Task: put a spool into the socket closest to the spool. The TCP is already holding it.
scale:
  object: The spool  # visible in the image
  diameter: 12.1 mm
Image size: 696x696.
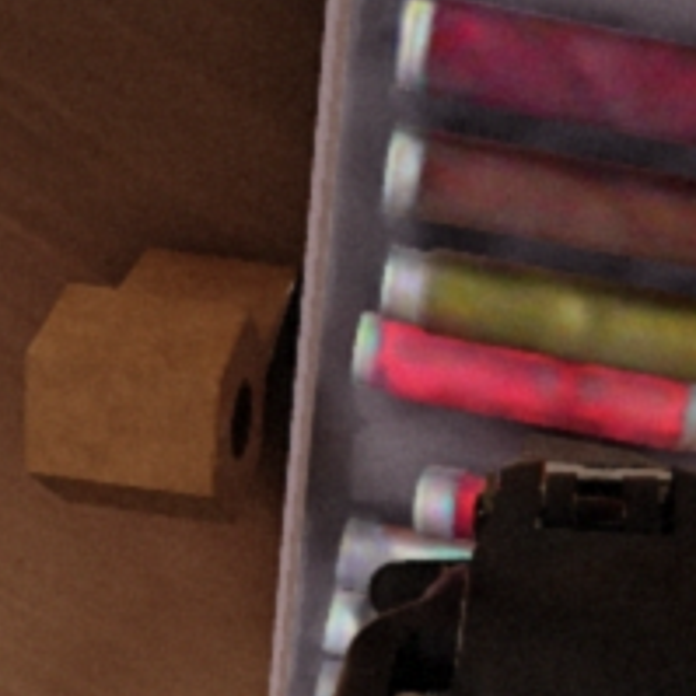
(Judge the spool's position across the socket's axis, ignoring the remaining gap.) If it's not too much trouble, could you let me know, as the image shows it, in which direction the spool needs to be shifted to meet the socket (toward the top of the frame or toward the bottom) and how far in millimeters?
Toward the top of the frame, 9 mm
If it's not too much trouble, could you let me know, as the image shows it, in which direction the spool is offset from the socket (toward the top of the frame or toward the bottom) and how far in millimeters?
Toward the bottom of the frame, 9 mm
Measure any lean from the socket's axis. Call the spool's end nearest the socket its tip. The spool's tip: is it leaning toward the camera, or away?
away
